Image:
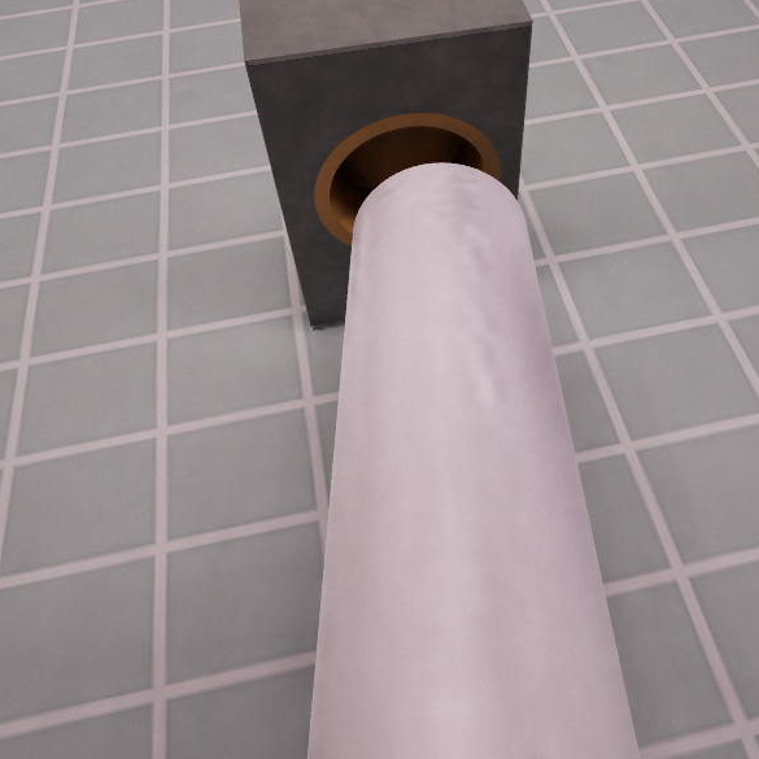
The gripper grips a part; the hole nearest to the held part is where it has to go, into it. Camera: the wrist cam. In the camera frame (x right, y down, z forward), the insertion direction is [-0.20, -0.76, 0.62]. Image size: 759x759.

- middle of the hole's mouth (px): (409, 190)
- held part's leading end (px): (439, 235)
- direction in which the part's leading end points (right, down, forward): [-0.03, -0.64, 0.77]
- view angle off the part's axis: 35°
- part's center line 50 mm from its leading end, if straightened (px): (485, 393)
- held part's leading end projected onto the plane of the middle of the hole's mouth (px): (420, 170)

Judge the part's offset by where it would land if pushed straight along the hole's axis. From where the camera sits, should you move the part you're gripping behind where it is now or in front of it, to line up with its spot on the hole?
Behind

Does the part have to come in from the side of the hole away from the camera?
No

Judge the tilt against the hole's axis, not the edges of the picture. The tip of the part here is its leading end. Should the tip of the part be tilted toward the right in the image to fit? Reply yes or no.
no

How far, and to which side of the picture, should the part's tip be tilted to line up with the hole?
7° to the left

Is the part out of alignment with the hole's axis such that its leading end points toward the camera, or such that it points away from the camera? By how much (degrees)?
away, 13°

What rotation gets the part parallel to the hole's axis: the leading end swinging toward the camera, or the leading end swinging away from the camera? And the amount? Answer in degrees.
toward, 13°
